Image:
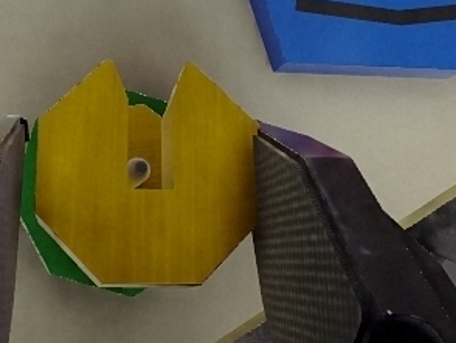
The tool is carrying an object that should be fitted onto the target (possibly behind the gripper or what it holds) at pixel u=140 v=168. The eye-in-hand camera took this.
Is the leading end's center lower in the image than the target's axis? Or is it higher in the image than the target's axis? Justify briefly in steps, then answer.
Leading end at (141, 182), target at (140, 168)
Gap along the axis ≈ 20.6 mm
Pushed straight on, it lands at (123, 195)
Its miss has a component of 27.5 px toward the bottom of the picture
Scale that way ≈ 4.72 px/mm
Offset = 27.5 / 4.72 = 5.8 mm
So: Lower

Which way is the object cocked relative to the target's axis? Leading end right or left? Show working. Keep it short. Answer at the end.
Leading end at (141, 182)
10 mm back along its center line: (148, 170)
If it were straight, that would be at (153, 174)
The difference has a component of 4.6 px left
At about 6.04 px/mm, that's 4.6 / 6.04 = 0.8 mm
Its rear end leans asin(0.8 / 10) = 5° that way, so its leading end points right
So: Right
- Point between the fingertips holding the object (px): (145, 120)
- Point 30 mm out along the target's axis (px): (172, 140)
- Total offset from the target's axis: 6.8 mm
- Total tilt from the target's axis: 6°
